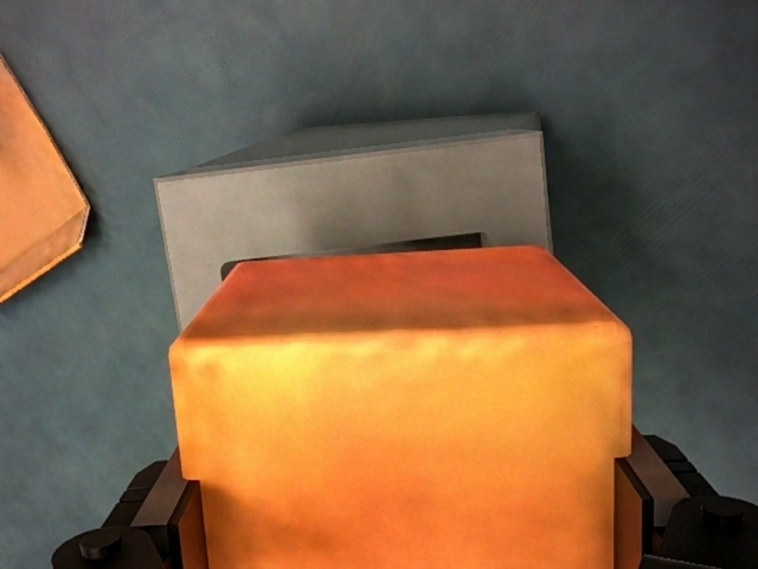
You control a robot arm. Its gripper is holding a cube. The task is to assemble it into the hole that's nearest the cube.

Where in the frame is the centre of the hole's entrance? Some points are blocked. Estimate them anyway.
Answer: (371, 374)

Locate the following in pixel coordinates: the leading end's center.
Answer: (398, 396)

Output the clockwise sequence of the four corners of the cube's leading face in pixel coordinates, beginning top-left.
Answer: (235, 261), (547, 243), (551, 523), (261, 539)

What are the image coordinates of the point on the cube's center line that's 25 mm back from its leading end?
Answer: (402, 439)

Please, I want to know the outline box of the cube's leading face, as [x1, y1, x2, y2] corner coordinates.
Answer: [235, 243, 551, 539]

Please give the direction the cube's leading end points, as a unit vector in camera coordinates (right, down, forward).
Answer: [0.00, -0.21, 0.98]

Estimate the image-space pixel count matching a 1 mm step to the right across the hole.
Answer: 3.7

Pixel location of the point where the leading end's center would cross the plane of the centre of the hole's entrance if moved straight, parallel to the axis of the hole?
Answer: (396, 358)

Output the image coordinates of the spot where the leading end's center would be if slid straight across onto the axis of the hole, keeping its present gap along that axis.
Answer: (370, 415)

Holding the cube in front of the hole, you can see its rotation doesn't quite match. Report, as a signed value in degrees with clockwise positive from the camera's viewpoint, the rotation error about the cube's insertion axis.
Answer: +3 degrees

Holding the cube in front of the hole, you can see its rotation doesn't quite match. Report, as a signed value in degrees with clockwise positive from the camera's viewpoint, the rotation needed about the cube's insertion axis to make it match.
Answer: -3 degrees

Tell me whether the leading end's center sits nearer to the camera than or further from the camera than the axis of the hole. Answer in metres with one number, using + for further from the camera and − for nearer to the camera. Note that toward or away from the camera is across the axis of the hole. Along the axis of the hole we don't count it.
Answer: -0.004

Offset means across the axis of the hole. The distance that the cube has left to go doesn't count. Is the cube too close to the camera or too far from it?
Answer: Too close

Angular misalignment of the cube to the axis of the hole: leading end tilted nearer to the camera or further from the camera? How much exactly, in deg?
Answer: 1° nearer
